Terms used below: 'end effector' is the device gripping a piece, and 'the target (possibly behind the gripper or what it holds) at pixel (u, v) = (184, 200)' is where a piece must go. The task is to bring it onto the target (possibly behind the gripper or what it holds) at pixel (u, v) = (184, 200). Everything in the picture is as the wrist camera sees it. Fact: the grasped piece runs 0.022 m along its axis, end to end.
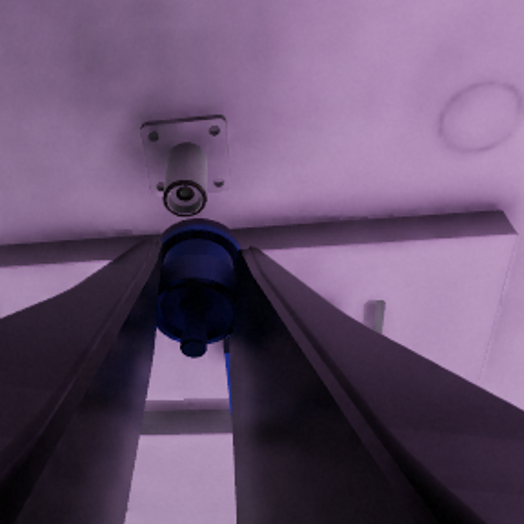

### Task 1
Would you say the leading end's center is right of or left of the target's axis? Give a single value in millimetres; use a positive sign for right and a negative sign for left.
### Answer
3
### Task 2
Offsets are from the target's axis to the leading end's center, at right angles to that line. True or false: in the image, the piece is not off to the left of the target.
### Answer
True
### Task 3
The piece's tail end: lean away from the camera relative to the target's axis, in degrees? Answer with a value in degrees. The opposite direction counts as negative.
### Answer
-1.6
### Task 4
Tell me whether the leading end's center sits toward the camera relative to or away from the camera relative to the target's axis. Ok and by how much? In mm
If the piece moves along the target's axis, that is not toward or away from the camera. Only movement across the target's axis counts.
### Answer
2 mm toward
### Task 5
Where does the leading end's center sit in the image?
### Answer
(198, 252)
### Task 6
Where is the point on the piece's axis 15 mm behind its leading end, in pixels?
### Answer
(195, 314)
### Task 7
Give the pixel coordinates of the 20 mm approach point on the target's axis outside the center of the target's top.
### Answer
(181, 268)
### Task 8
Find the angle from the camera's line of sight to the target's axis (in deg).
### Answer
34.2
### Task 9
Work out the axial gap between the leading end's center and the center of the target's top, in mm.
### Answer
18
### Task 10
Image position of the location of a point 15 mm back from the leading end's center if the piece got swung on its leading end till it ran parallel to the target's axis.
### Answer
(197, 316)
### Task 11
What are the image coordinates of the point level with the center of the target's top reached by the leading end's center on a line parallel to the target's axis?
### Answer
(199, 193)
